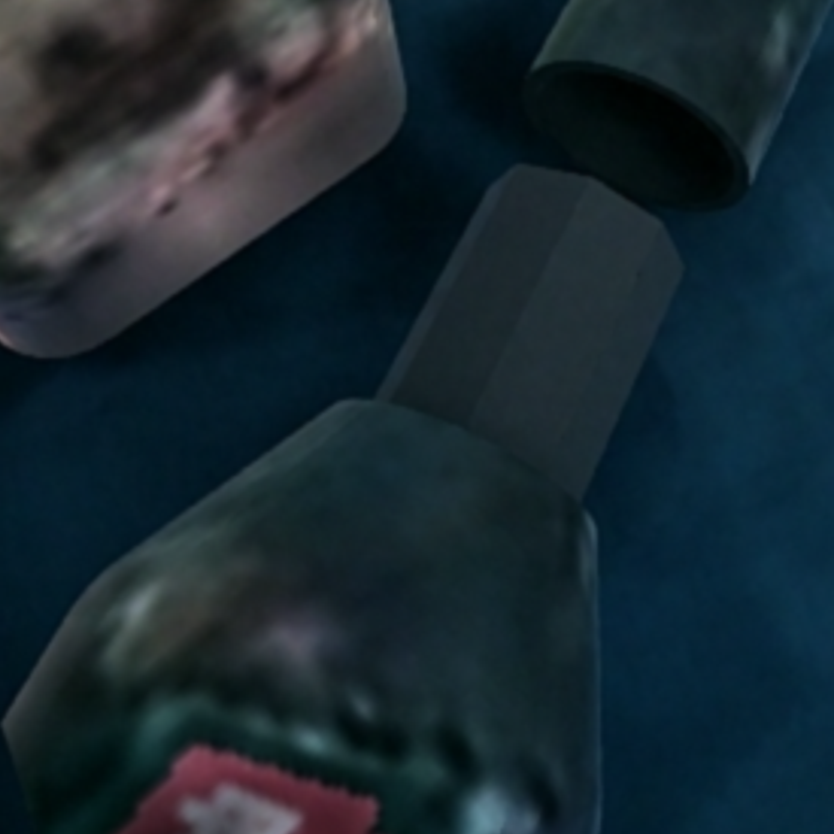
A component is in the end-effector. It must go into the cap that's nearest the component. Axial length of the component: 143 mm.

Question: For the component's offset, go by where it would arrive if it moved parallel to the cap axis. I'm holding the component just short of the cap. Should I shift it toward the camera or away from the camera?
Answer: I should shift it away from the camera.

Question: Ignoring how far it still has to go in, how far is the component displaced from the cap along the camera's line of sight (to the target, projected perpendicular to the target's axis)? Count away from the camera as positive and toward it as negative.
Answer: -1.6 mm

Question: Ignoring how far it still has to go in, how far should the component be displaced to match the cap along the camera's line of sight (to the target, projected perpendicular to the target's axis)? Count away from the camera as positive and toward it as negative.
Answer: +1.6 mm
